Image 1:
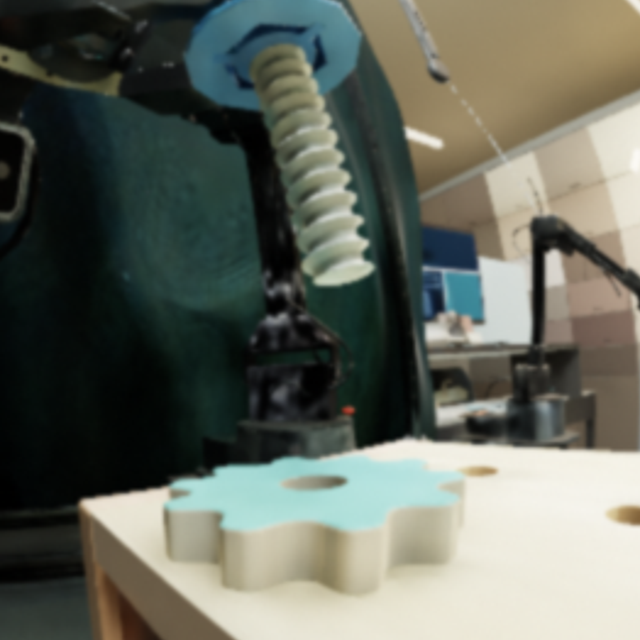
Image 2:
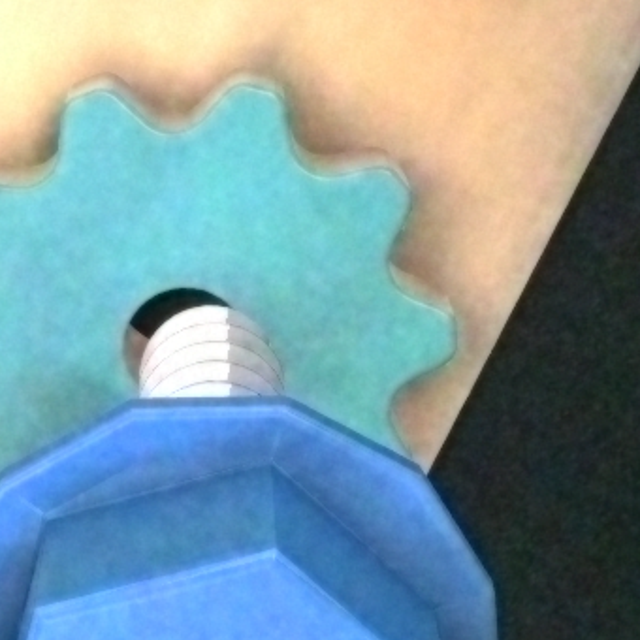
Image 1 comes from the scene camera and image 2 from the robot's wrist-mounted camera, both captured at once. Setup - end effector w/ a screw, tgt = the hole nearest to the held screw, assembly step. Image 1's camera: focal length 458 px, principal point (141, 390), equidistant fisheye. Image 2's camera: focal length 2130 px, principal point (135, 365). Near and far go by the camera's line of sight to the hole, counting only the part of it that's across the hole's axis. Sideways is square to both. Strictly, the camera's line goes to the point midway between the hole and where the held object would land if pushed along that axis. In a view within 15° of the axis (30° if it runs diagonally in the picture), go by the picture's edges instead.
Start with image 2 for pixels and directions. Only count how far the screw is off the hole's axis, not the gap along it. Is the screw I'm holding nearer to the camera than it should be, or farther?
It's nearer than it should be.

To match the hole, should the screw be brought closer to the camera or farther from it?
Farther

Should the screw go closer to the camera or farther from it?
Farther

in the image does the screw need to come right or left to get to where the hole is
left

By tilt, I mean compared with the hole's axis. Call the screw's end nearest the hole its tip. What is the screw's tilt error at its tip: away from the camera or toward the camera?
The tip is off by 4° toward the camera.
